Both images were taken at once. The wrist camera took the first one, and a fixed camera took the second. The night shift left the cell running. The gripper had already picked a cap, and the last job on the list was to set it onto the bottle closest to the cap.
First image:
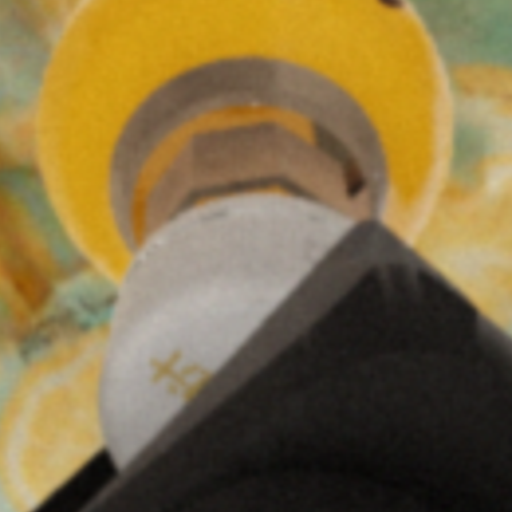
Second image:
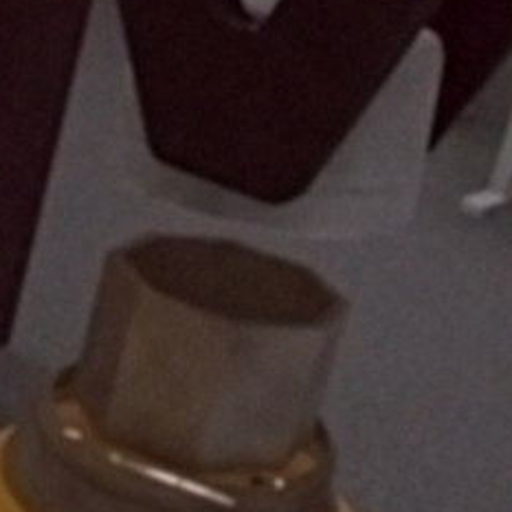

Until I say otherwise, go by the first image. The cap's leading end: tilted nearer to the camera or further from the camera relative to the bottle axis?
further

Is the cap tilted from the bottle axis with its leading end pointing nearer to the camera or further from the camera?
further

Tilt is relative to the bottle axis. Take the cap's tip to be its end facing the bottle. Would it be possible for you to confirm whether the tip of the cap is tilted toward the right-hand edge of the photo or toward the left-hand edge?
It is tilted toward the right-hand edge.

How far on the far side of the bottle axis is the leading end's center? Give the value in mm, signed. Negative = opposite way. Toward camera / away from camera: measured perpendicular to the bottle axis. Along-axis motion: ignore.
0

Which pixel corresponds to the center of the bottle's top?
(255, 276)

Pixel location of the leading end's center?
(263, 326)

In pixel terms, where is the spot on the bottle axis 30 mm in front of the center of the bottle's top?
(266, 431)

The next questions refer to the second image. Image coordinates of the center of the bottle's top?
(233, 278)

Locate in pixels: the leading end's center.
(264, 187)

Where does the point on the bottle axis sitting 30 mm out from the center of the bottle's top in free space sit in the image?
(310, 4)

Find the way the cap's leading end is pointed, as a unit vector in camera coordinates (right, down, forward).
[-0.23, 0.95, 0.20]

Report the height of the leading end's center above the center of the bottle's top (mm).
11

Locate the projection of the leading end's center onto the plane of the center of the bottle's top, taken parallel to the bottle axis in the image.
(238, 280)

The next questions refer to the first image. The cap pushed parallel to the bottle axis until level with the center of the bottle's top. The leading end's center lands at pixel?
(259, 278)
